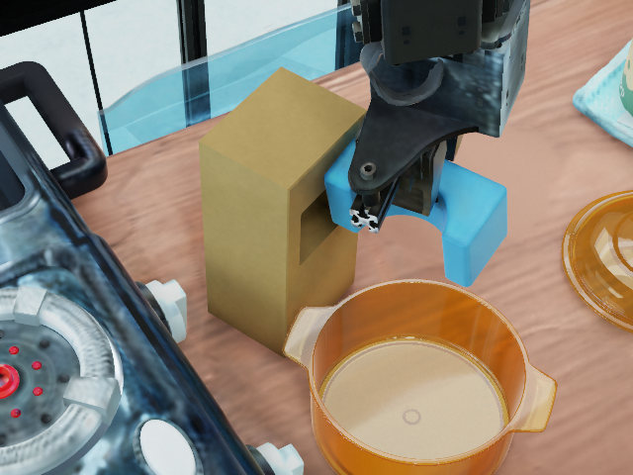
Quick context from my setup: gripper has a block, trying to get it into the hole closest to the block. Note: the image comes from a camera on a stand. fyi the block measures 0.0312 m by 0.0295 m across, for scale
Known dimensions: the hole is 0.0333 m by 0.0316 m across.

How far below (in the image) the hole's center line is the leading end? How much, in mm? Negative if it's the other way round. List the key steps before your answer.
Leading end at (347, 172), hole at (324, 215)
Gap along the axis ≈ 2.3 mm
Pushed straight in, it lands at (342, 169)
Its miss has a component of 49.0 px up in the image
Scale that way ≈ 2.51 px/mm
Offset = 49.0 / 2.51 = 19.5 mm
Answer: -19.5
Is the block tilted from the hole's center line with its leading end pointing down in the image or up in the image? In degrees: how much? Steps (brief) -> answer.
Leading end at (347, 172)
50 mm back along its center line: (456, 223)
If it were straight, that would be at (455, 229)
The difference has a component of 5.2 px up in the image
At about 2.63 px/mm, that's 5.2 / 2.63 = 2.0 mm
Its tail end leans asin(2.0 / 50) = 2° that way, so its leading end points down in the image
Answer: 2 degrees down
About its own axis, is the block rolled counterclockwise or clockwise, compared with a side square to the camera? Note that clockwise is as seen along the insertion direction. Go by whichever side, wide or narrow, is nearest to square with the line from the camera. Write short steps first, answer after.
Across its leading end, its midline runs from (325, 199) to (368, 145)
Square to the camera, that would run from (330, 207) to (364, 137)
So it's rolled about 30° clockwise
Answer: clockwise
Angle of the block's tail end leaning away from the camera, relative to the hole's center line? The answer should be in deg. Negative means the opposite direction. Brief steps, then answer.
If it were straight, the block would be seen about 69° from end-on
It's seen about 66° from end-on
Its tail end leans 69 - 66 = 3° toward the camera, so its leading end points away from the camera
Answer: -3
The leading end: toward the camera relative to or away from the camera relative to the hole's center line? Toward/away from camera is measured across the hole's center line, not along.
toward
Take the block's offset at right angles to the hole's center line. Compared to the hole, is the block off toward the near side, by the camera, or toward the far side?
Toward the near side, 6.1 mm.
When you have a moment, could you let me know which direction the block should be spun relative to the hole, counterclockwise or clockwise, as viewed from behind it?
Clockwise
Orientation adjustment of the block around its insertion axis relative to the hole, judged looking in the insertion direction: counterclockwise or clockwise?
clockwise
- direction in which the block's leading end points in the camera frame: [-0.82, -0.41, 0.41]
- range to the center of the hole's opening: 52.8 cm
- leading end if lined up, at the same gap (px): (329, 218)
